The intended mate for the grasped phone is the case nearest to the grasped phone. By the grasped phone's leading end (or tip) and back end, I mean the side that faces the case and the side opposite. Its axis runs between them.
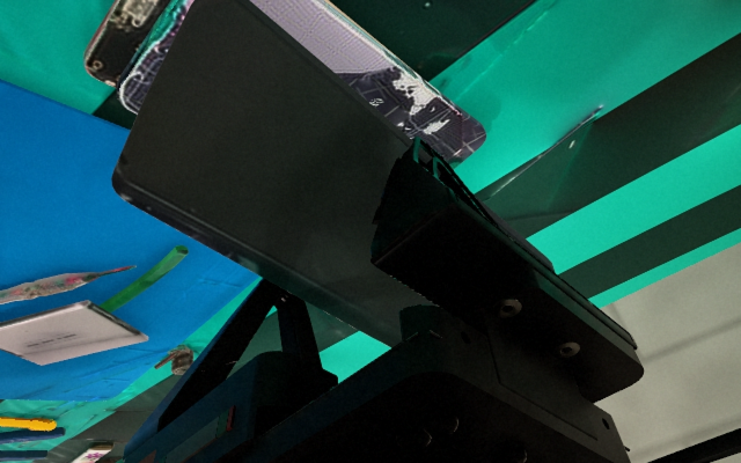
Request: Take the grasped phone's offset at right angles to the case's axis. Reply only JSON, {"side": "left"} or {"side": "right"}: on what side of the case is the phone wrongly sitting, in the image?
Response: {"side": "left"}
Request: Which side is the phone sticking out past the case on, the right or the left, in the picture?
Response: left
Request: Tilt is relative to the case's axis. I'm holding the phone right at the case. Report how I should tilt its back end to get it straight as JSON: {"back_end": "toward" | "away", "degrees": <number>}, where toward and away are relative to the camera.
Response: {"back_end": "away", "degrees": 16}
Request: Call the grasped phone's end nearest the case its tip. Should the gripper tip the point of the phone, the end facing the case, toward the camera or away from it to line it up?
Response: Toward the camera
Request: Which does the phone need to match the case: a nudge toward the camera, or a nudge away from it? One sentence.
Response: It needs a nudge away from the camera.
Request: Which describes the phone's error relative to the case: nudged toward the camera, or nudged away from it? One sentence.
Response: It's nudged toward the camera.
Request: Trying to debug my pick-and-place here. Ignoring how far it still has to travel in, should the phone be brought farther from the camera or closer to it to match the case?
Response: Farther
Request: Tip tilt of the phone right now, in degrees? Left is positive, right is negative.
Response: -11°
